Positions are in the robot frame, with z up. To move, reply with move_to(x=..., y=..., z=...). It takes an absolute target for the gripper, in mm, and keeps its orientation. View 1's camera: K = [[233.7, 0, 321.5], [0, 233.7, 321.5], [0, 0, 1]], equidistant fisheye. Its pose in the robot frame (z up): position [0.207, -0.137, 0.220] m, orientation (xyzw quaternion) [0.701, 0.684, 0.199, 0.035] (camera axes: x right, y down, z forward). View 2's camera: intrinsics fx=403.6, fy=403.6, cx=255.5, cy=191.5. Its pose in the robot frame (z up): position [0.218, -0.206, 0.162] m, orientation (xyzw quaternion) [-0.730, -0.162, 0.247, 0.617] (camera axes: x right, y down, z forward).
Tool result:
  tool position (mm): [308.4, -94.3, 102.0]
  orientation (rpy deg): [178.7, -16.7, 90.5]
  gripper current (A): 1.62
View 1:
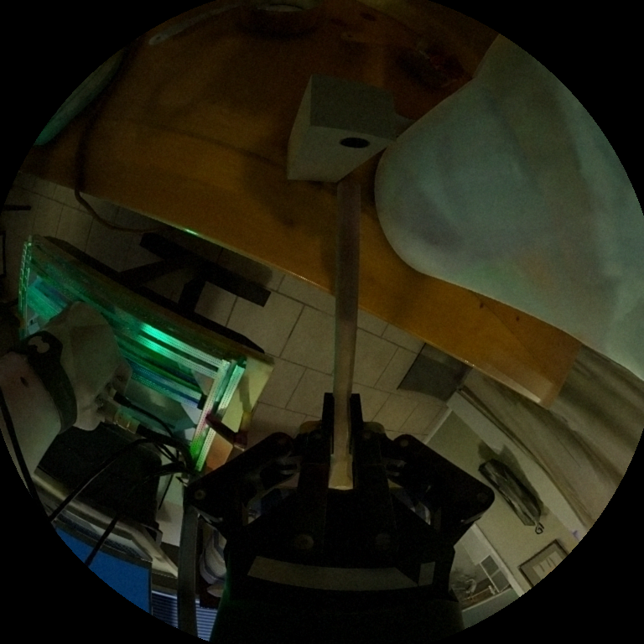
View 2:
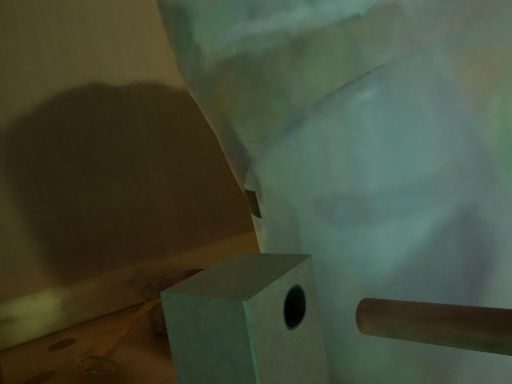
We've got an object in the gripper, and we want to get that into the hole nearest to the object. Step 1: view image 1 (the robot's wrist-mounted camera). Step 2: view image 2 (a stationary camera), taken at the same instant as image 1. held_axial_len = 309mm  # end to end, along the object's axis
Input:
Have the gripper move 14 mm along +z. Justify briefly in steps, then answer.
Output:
Now at [308.4, -94.3, 102.0]
Move by [0.0, 0.0, 14.0]
x: 308.4 + 0.0 = 308.4
y: -94.3 + 0.0 = -94.3
z: 102.0 + 14.0 = 116.0
Answer: move_to(x=308.4, y=-94.3, z=116.0)
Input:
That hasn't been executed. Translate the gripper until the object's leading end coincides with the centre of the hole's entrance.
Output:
move_to(x=284.6, y=-90.7, z=100.7)
